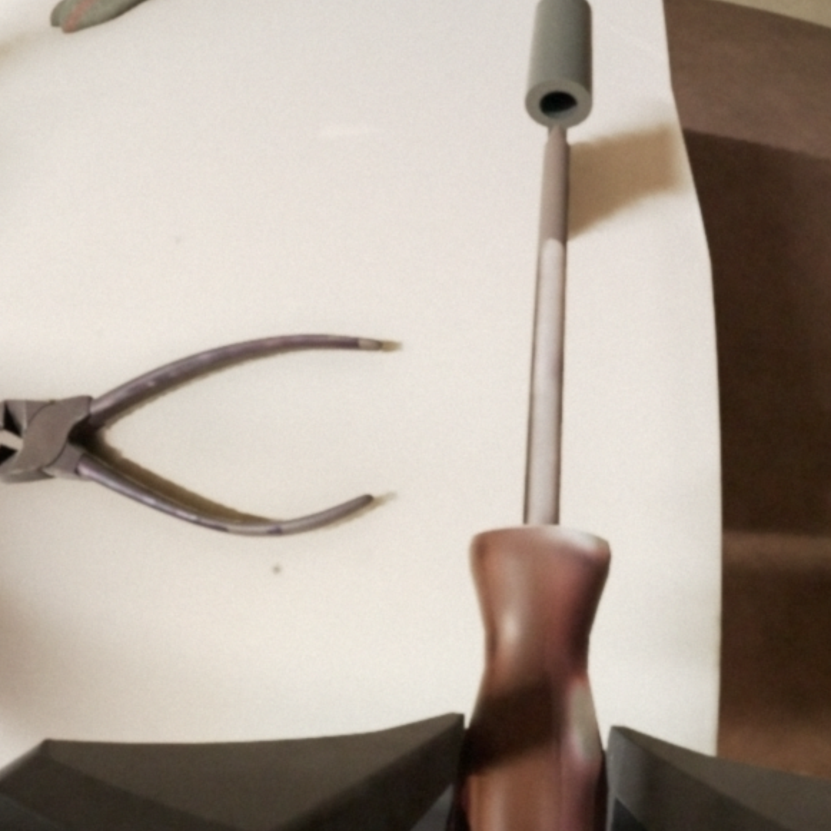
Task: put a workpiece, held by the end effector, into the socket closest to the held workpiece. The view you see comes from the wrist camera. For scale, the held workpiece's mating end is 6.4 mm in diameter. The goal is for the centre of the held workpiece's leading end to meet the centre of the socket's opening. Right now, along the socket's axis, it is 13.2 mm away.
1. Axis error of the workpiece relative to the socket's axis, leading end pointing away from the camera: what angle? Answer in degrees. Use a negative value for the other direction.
+2
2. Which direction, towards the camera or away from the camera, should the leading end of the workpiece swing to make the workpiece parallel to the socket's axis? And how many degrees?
towards, 2°
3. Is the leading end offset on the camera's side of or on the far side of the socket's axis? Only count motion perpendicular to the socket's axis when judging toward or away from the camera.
camera's side
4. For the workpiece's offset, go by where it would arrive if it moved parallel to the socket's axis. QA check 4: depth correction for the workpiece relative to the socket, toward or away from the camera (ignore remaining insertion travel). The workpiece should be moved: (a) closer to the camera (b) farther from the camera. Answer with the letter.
b
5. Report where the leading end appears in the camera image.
(557, 127)
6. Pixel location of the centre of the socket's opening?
(558, 105)
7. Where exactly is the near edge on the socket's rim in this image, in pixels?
(559, 90)
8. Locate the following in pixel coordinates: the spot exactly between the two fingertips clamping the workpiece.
(534, 753)
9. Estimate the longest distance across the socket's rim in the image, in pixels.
39 px
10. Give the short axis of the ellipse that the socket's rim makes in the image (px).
29 px
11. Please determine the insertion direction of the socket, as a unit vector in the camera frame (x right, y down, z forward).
[0.03, -0.94, 0.34]
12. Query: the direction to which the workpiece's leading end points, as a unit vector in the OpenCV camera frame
[0.03, -0.93, 0.36]
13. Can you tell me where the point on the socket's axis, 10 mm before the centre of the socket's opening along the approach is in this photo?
(557, 129)
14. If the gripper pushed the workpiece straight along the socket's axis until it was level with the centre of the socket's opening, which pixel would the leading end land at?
(559, 94)
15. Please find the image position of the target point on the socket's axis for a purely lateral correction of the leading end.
(556, 138)
